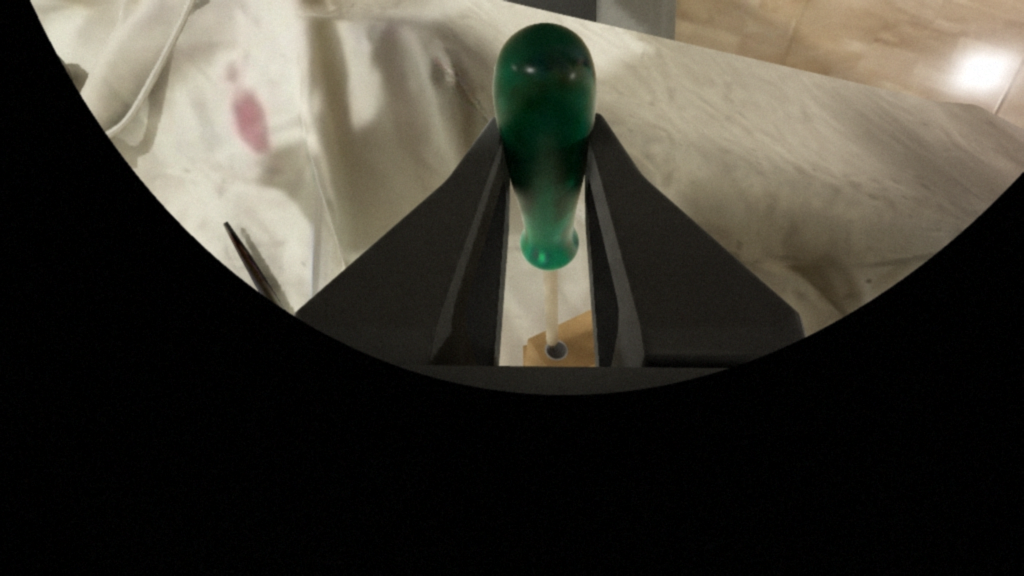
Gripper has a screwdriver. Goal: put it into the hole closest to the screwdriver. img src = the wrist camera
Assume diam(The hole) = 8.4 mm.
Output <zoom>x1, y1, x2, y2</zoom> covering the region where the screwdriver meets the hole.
<zoom>480, 270, 580, 370</zoom>
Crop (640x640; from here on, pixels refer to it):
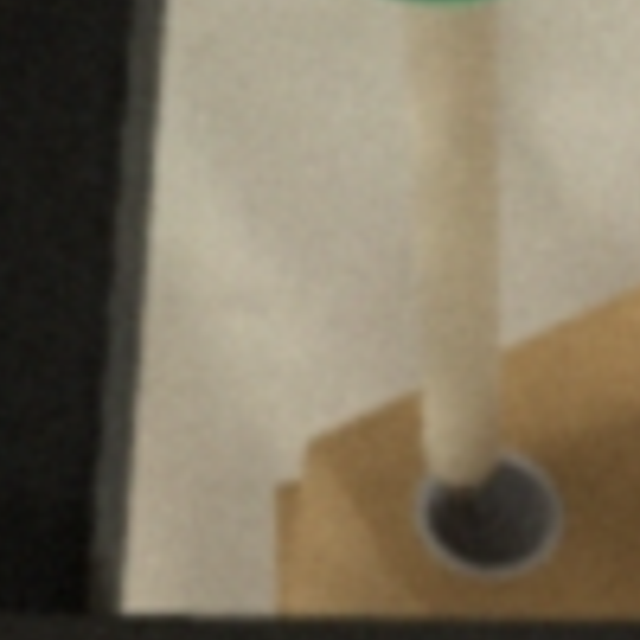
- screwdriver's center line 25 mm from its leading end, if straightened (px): (502, 272)
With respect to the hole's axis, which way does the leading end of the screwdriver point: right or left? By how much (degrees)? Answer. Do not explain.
right, 4°
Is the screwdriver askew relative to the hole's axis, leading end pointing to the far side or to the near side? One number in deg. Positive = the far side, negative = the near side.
11
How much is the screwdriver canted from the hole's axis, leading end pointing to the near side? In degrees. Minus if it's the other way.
-11
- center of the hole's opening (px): (489, 512)
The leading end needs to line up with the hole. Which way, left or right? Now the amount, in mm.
right, 1.8 mm
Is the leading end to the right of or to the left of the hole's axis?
left
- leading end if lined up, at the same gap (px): (492, 496)
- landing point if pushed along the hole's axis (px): (461, 507)
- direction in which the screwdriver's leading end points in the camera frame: [0.07, 0.47, 0.88]
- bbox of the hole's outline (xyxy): [425, 458, 553, 567]
